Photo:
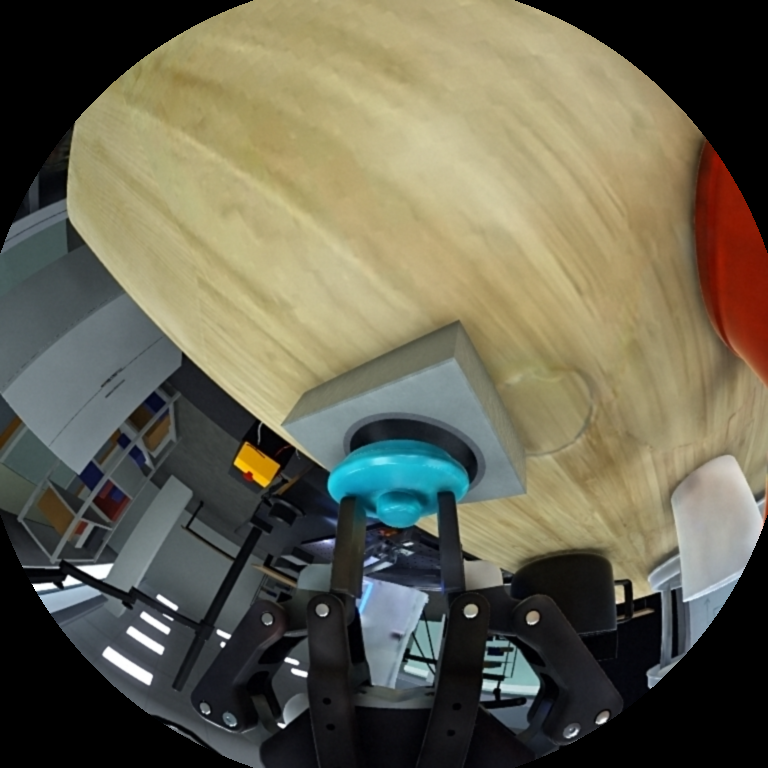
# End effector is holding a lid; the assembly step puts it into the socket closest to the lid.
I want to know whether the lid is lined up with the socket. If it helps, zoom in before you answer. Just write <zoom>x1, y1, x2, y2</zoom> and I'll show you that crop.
<zoom>280, 310, 530, 560</zoom>
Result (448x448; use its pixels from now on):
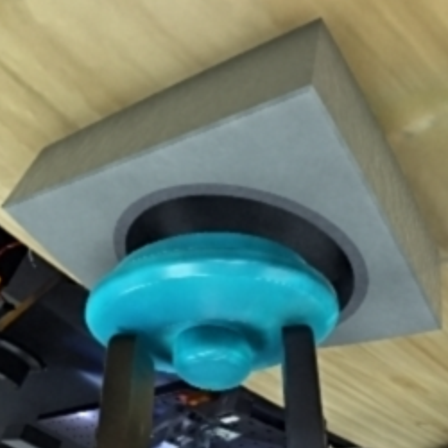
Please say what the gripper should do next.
Swing the lid's back end 16° left, pivoting on its leading end. Move the lid 4.7 mm right and 1.7 mm to the far side. Then guide it straight in.
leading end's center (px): [211, 290]
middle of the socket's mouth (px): [235, 276]
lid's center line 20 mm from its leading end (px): [212, 368]
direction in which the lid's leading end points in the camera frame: [0.02, -0.66, 0.75]
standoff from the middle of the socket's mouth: 6.8 mm
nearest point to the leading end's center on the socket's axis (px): [229, 299]
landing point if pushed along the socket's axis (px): [218, 267]
